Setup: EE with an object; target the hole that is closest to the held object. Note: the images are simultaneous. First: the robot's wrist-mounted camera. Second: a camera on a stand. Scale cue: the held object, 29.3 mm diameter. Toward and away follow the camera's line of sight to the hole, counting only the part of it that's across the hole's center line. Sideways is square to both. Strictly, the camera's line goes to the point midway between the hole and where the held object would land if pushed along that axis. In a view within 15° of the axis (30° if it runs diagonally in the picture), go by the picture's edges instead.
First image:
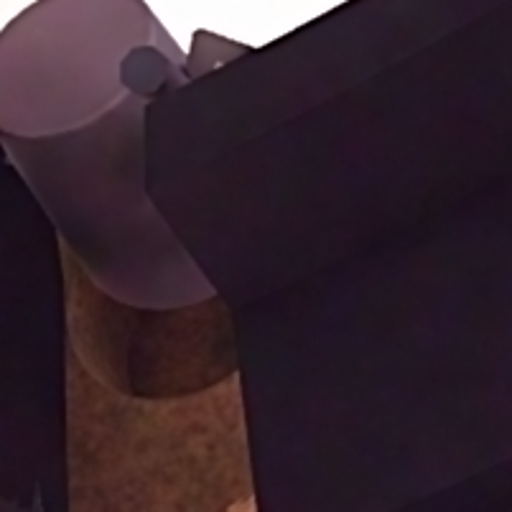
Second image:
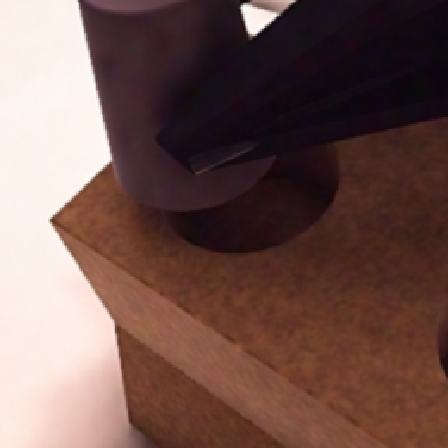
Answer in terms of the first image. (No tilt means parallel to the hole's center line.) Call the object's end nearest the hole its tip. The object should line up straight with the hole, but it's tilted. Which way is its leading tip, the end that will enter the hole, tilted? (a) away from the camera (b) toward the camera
a
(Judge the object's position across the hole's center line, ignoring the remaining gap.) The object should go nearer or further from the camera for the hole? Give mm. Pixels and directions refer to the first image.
Nearer, 4.5 mm.
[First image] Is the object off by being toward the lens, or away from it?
Away from the lens, 4.5 mm.
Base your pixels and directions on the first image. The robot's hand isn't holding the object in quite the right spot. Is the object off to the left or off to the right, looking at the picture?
It's off to the right.
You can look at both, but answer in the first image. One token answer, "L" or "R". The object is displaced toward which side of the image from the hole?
R
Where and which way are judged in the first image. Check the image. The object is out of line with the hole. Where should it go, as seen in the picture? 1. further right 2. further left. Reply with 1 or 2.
2
